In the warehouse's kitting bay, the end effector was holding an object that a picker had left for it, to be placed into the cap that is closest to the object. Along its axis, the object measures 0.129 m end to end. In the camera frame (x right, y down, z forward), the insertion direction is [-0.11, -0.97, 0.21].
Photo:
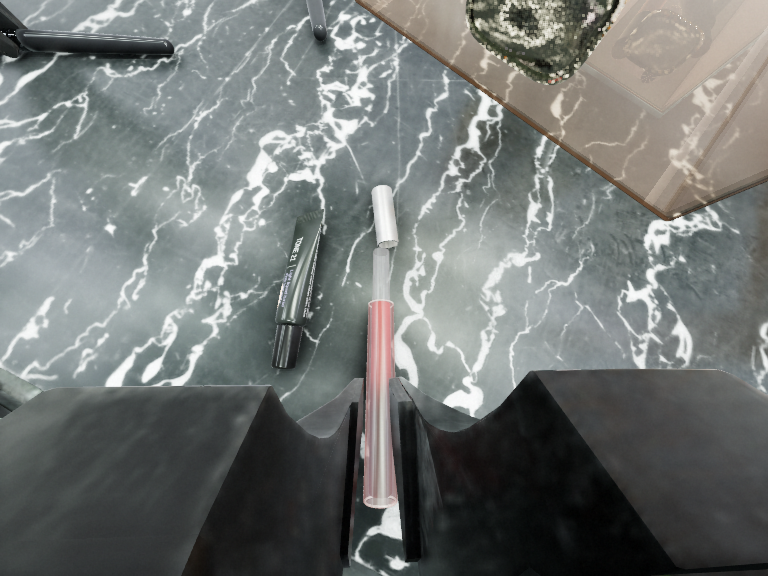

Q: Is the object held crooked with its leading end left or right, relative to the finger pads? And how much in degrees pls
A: 1° right
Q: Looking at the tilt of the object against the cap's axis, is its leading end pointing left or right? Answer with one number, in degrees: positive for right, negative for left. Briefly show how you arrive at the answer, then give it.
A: Leading end at [381, 251]
50 mm back along its center line: [380, 325]
If it were straight, that would be at [389, 328]
The difference has a component of 7.9 px left
At about 1.69 px/mm, that's 7.9 / 1.69 = 4.7 mm
Its tail end leans asin(4.7 / 50) = 5° that way, so its leading end points right
Final answer: 5
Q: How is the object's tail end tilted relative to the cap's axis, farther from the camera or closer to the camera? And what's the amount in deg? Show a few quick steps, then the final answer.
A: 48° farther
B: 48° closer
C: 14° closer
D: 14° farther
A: If it were straight, the object would be seen about 70° from end-on
It's seen about 56° from end-on
Its tail end leans 70 - 56 = 14° closer to the camera, so its leading end points farther from the camera
Final answer: C
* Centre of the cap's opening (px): [388, 244]
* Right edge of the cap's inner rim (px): [397, 243]
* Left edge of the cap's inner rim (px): [378, 245]
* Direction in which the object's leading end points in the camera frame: [0.00, -0.90, 0.43]
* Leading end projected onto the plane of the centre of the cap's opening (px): [380, 246]
